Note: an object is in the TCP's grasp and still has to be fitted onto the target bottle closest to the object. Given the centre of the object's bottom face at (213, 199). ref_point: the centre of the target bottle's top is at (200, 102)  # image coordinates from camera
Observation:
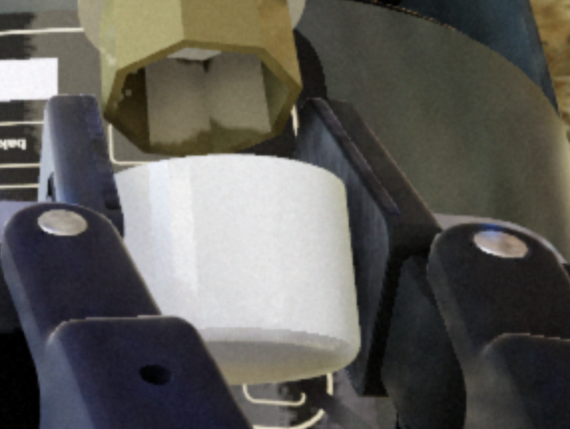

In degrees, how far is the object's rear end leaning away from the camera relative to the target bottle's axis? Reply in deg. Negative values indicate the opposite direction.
15
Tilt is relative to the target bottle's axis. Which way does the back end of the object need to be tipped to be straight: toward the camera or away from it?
The back end needs to be tipped toward the camera.
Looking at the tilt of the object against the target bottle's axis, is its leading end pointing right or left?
Right
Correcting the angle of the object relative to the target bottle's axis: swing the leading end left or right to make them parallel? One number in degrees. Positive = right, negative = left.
-2
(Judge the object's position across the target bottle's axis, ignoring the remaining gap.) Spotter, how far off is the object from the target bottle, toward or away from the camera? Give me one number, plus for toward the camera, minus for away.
-3 mm
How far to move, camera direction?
3 mm toward the camera.
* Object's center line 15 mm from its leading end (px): (222, 320)
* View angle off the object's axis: 71°
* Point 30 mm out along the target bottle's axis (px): (222, 310)
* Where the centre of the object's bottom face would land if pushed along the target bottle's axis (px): (204, 115)
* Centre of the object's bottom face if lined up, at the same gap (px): (209, 186)
